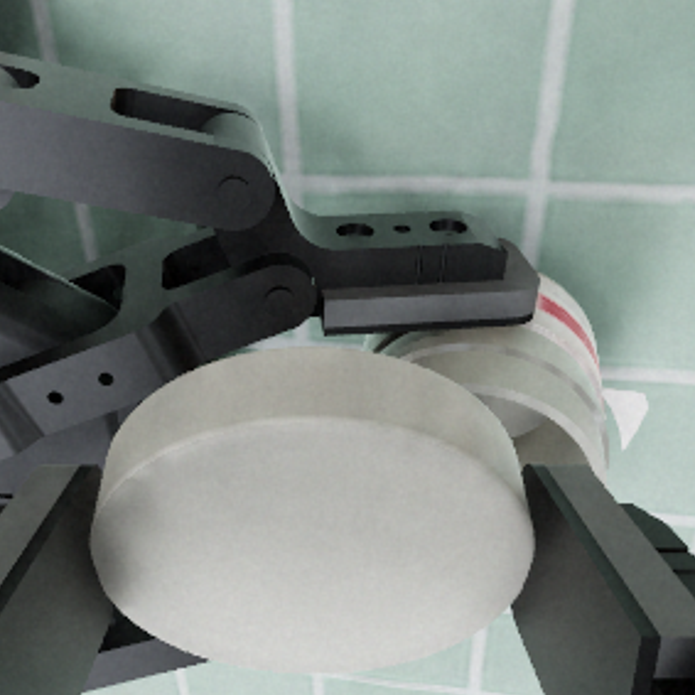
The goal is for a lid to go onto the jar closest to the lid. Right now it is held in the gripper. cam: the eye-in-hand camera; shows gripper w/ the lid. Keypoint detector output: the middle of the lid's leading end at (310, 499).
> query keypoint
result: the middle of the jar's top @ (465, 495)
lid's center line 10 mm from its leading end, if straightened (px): (294, 554)
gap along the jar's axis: 30.5 mm
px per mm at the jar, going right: 5.9
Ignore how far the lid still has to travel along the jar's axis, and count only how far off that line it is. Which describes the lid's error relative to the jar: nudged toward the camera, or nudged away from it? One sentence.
It's nudged toward the camera.
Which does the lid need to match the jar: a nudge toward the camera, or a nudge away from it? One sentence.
It needs a nudge away from the camera.
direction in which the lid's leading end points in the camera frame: [0.01, -0.73, 0.69]
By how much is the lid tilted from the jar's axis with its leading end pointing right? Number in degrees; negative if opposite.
-12.2
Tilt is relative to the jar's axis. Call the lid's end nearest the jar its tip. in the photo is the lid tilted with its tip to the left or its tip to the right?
left
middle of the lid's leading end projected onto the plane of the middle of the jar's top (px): (349, 374)
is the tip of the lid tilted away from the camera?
no
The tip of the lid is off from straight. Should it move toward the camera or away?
away
